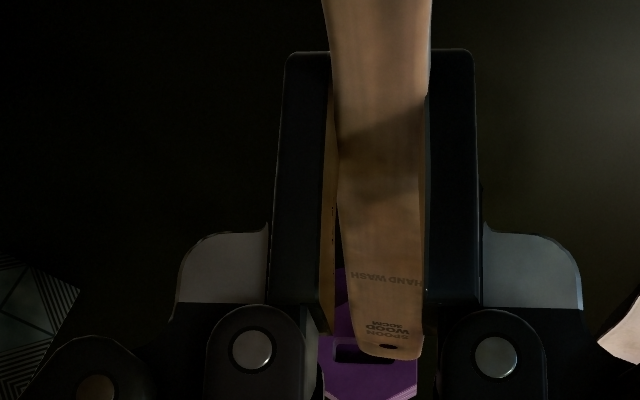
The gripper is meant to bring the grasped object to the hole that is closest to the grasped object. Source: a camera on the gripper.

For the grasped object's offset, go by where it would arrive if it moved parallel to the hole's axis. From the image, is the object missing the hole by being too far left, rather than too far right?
No
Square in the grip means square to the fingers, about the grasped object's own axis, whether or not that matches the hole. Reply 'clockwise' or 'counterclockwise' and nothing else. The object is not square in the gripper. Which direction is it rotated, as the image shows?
clockwise
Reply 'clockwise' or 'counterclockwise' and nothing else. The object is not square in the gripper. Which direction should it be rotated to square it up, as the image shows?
counterclockwise
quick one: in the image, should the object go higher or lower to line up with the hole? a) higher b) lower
a
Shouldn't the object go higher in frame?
Yes
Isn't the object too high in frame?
No
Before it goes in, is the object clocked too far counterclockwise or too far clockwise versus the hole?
clockwise
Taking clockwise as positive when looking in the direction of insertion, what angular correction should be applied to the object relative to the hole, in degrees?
-6°
